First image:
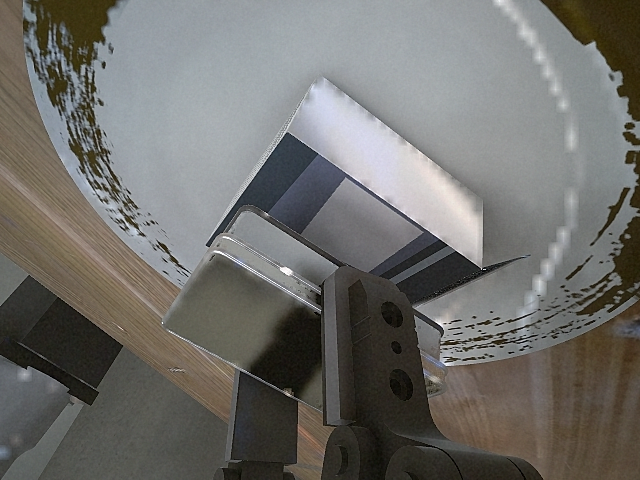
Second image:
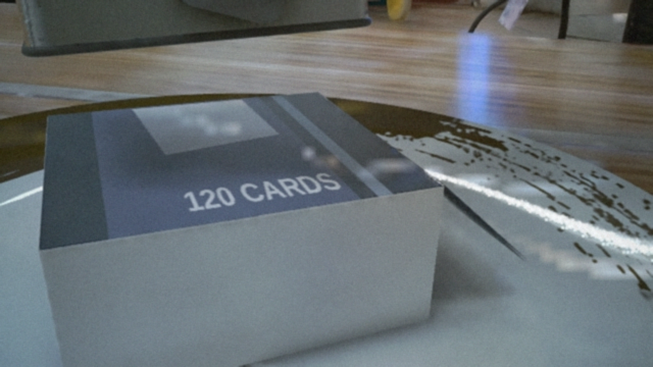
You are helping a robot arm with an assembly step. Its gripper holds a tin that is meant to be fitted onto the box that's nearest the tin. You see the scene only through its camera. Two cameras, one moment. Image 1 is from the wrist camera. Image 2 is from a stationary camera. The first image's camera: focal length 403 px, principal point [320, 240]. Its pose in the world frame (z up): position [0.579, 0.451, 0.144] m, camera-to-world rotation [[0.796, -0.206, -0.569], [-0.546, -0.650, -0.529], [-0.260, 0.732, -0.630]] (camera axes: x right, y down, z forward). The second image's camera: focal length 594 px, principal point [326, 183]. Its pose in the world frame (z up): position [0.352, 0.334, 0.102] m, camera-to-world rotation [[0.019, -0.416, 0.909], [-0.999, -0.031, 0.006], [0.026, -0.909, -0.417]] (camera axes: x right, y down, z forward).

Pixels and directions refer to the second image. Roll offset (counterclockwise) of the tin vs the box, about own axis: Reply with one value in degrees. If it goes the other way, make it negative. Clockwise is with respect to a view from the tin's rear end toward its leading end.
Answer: 2

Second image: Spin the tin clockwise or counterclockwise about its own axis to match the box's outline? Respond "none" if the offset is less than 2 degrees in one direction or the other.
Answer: none

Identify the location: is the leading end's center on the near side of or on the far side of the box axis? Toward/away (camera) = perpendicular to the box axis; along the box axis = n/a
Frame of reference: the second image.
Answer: far side

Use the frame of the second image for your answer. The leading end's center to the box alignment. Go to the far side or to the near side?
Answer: near side

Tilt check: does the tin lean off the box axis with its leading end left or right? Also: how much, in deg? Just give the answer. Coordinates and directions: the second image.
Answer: 3 degrees right

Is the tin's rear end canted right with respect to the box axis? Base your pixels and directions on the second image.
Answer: no

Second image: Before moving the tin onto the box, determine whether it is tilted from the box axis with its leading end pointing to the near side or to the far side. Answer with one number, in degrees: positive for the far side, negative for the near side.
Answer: -4

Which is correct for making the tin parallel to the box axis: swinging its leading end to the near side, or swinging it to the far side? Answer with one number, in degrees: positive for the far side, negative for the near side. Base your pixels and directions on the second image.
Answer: 4

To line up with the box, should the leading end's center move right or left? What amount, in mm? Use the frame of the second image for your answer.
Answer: 5.6 mm right

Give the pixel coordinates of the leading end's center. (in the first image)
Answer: [311, 303]

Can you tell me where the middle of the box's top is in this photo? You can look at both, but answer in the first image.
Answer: [329, 257]

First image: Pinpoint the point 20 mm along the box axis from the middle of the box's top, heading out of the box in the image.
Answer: [315, 299]

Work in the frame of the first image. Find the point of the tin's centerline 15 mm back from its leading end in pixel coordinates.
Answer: [298, 342]

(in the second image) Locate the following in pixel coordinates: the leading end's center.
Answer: [193, 29]

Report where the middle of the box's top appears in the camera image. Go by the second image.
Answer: [223, 145]

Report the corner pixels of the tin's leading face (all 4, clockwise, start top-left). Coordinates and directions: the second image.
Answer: [29, 31], [299, 10], [378, 26], [21, 60]

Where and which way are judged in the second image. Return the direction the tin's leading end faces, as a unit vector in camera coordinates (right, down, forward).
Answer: [0.04, 0.93, 0.37]

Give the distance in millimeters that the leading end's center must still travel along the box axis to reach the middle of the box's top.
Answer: 27.5 mm

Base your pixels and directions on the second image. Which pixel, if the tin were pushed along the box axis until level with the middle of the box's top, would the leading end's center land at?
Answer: [200, 137]

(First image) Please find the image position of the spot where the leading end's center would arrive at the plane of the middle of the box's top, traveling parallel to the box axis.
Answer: [331, 242]
